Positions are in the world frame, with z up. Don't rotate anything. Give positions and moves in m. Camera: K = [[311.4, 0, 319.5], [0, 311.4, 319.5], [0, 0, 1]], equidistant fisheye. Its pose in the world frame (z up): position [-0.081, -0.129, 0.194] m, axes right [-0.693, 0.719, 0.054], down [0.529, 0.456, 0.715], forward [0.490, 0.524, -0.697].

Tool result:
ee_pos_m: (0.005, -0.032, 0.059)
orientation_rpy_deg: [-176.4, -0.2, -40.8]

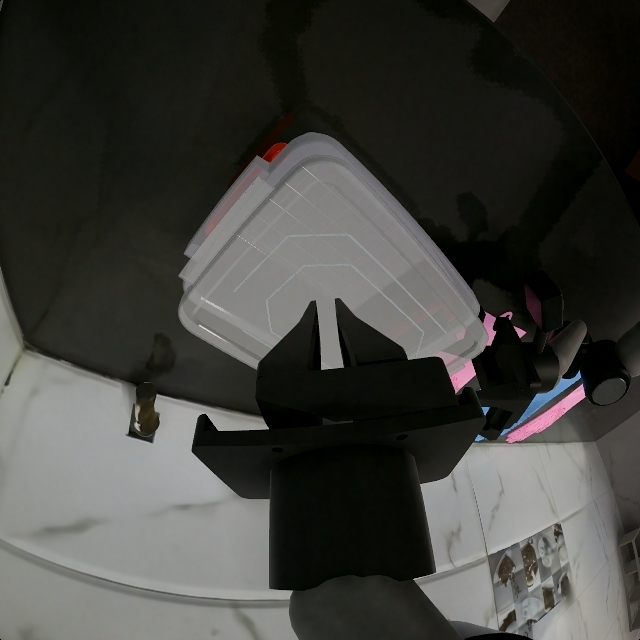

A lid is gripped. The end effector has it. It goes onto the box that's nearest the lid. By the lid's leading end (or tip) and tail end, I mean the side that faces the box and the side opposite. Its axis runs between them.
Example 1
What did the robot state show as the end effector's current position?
(0.005, -0.032, 0.059)

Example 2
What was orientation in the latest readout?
[-176.4, -0.2, -40.8]

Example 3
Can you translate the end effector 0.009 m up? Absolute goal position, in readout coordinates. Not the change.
(0.005, -0.032, 0.068)
